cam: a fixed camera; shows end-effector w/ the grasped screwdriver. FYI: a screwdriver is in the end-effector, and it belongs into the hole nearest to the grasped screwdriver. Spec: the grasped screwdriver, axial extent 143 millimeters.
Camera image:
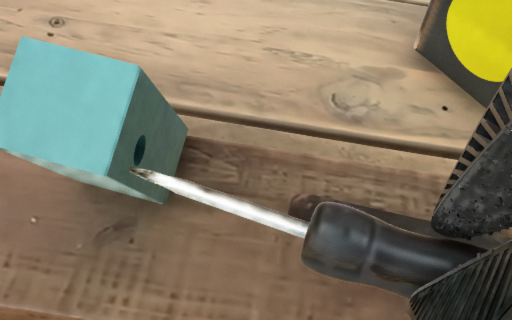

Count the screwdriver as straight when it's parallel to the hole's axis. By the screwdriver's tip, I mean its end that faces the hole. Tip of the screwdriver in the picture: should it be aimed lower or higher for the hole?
lower
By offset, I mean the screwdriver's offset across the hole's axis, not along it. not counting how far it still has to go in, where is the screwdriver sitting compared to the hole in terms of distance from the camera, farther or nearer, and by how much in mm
nearer, 6.9 mm
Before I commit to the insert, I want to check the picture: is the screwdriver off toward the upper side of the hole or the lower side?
It's off toward the lower side in the picture.
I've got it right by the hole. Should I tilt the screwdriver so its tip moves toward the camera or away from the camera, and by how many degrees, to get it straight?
Tip toward the camera, 4°
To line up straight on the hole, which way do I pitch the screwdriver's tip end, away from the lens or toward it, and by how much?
Toward the lens, 4°
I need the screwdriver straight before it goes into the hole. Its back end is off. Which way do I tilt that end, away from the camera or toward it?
Away from the camera.
